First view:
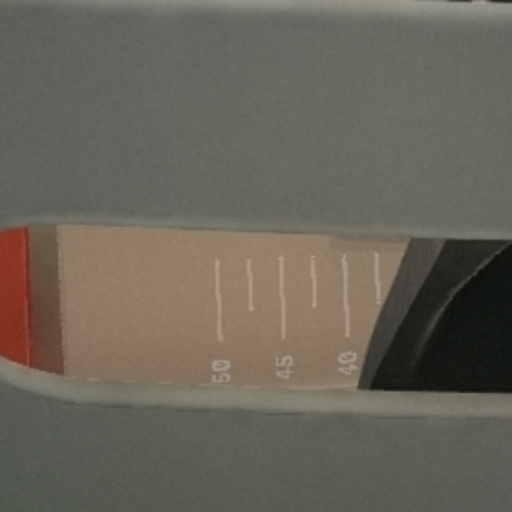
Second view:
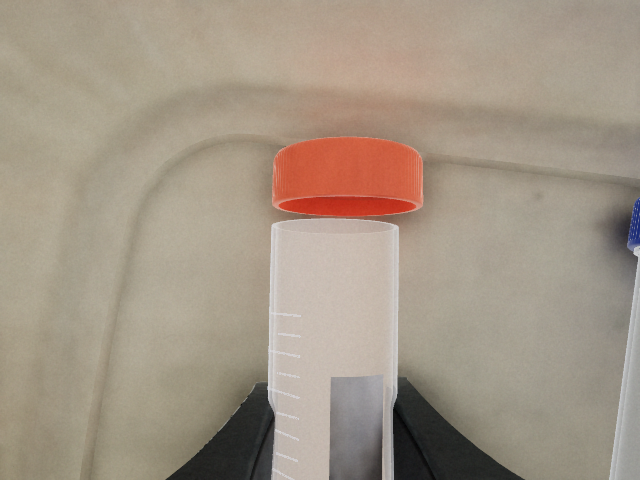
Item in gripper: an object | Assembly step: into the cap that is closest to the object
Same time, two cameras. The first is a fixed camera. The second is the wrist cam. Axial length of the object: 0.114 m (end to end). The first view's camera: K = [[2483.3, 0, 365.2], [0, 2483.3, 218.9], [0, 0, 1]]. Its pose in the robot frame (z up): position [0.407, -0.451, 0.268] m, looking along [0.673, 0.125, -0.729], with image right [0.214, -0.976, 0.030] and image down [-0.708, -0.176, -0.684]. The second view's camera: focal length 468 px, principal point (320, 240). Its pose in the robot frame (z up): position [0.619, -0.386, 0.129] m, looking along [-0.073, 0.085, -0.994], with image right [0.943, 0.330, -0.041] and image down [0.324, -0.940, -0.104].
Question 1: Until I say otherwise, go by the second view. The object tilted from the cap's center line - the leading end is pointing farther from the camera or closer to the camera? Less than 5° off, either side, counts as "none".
none
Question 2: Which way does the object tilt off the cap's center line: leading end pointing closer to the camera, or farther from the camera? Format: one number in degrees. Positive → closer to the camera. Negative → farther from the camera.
-1.4
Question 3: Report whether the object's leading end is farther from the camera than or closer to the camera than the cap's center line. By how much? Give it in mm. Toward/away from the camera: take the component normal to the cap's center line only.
1 mm farther
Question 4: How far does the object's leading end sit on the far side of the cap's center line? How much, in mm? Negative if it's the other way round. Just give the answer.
1
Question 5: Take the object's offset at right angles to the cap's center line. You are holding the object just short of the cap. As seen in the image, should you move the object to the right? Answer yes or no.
Yes
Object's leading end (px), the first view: (63, 299)
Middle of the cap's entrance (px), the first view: (27, 277)
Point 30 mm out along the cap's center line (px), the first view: (252, 269)
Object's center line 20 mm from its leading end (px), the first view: (213, 291)
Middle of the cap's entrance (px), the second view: (346, 207)
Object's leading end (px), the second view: (334, 227)
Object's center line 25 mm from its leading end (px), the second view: (333, 334)
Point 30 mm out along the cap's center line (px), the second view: (345, 336)
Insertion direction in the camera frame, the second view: [0.01, -1.00, 0.07]
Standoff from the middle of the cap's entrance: 5 mm
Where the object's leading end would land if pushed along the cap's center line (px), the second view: (335, 208)
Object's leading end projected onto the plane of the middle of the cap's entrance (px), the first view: (28, 300)
